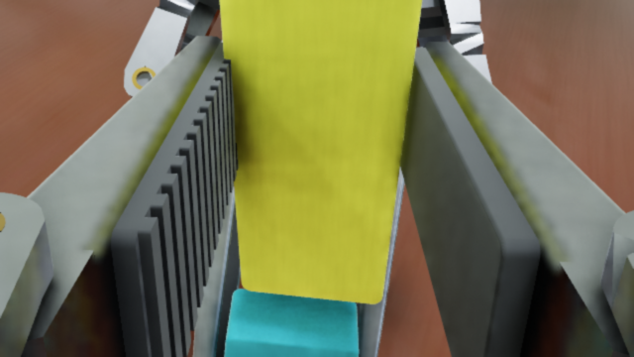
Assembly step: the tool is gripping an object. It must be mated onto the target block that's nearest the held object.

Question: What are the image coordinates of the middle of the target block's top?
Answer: (294, 317)

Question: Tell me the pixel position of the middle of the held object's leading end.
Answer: (314, 274)

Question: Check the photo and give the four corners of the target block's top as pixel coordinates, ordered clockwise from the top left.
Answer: (233, 285), (356, 298), (359, 351), (226, 339)

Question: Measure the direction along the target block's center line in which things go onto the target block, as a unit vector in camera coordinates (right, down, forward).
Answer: [-0.14, 0.76, 0.63]

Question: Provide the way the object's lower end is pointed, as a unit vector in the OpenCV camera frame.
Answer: [-0.02, 0.77, 0.63]

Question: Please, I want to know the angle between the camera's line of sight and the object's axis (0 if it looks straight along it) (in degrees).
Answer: 42

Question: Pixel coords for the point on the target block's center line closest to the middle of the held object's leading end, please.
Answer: (301, 282)

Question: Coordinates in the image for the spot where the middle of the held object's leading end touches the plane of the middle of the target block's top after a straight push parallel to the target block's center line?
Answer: (307, 310)

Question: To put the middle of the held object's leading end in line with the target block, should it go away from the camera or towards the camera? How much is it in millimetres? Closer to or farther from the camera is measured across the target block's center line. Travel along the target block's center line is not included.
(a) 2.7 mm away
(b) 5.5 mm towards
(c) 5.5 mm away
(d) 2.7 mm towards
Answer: d

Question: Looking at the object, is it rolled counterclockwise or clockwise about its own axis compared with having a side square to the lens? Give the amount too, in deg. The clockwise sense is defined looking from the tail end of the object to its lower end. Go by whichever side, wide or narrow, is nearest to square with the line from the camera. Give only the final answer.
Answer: 6 deg clockwise

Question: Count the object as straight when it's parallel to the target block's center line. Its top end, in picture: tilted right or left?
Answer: left

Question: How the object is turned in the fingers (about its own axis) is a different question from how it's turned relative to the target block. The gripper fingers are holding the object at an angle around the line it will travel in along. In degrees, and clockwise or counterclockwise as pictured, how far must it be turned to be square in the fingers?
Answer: 6 degrees, counterclockwise

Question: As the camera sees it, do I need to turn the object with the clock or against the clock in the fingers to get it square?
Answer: against

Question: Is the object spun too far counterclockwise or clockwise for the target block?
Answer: Clockwise

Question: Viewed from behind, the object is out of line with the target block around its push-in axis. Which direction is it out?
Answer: Clockwise
